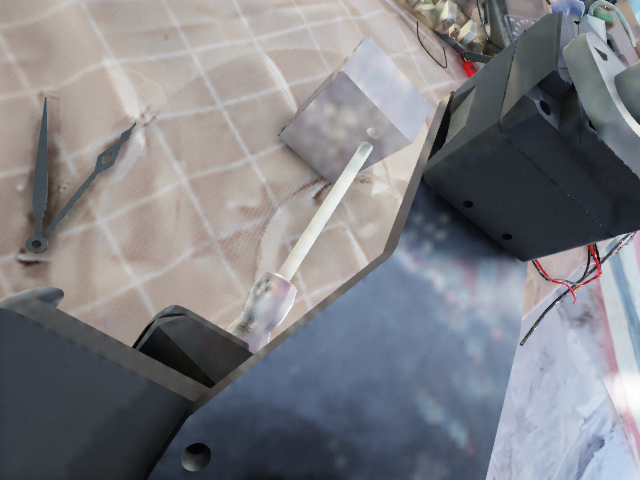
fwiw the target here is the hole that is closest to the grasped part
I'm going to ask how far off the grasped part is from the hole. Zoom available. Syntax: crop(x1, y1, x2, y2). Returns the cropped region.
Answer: crop(320, 110, 420, 210)
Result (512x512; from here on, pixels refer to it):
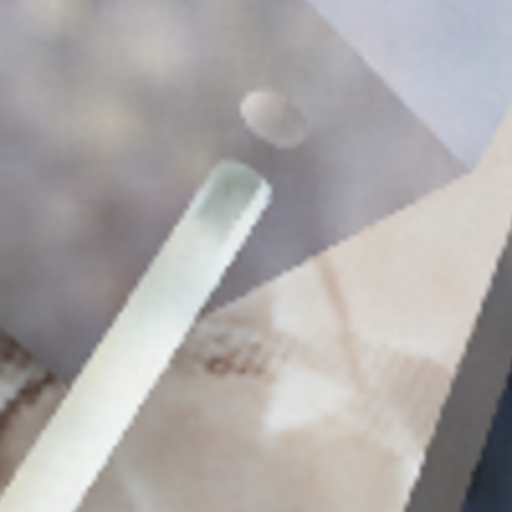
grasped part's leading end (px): (241, 183)
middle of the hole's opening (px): (274, 118)
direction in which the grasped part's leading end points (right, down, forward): [0.47, -0.82, 0.33]
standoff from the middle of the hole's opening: 10 mm
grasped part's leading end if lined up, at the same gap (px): (236, 182)
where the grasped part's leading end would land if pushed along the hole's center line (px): (280, 119)
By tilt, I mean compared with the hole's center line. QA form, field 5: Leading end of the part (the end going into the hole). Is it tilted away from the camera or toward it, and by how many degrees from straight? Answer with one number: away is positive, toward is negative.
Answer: -6°
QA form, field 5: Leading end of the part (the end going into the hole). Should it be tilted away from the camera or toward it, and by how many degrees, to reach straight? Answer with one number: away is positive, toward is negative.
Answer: 6°
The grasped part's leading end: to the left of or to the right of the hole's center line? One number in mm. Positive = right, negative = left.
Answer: 1
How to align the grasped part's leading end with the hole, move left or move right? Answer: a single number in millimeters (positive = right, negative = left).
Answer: -1
